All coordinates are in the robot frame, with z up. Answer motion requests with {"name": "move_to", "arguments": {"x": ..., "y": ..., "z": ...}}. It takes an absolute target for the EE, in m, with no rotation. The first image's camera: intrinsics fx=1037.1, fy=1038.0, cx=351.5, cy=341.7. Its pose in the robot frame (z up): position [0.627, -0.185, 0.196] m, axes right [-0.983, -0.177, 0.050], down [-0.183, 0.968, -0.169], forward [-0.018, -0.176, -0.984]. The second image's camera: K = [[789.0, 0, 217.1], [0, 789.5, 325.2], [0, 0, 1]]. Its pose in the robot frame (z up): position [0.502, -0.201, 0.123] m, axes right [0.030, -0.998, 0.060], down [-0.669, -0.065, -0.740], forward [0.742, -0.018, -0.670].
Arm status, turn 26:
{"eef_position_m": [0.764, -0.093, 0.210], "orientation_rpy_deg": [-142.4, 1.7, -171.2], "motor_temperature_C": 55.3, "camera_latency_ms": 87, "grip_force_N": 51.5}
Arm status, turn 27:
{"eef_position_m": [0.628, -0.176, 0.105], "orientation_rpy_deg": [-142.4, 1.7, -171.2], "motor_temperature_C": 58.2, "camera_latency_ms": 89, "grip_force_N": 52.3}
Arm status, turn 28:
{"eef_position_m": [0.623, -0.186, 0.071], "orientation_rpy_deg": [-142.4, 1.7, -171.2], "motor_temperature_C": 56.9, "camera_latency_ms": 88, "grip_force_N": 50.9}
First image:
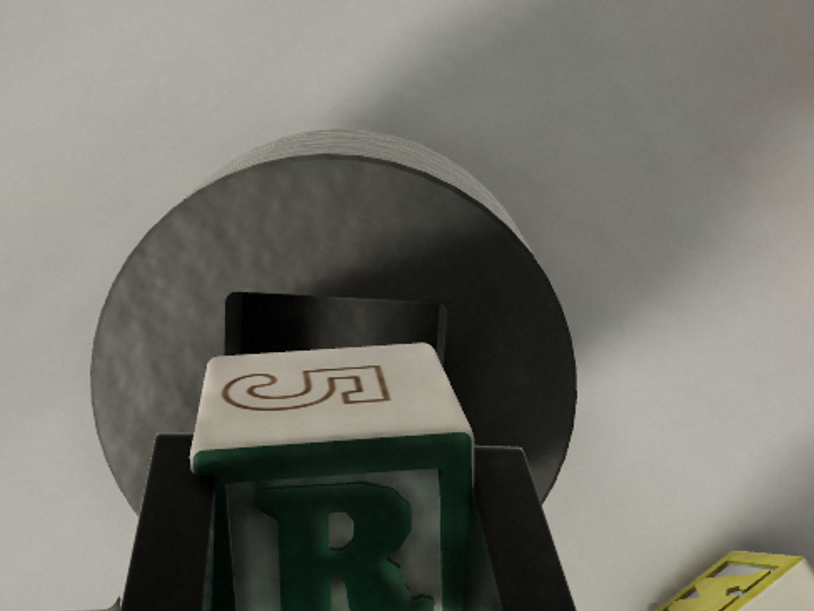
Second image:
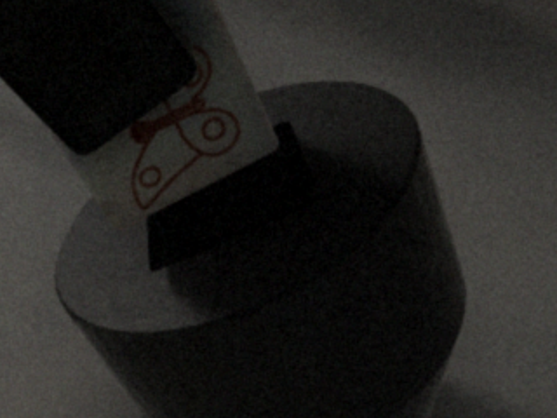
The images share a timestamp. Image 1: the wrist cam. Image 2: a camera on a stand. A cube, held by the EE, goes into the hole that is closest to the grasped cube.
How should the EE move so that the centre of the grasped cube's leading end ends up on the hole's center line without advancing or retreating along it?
{"name": "move_to", "arguments": {"x": 0.623, "y": -0.189, "z": 0.072}}
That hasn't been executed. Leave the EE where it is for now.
{"name": "move_to", "arguments": {"x": 0.623, "y": -0.186, "z": 0.071}}
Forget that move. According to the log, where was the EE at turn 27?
[0.628, -0.176, 0.105]
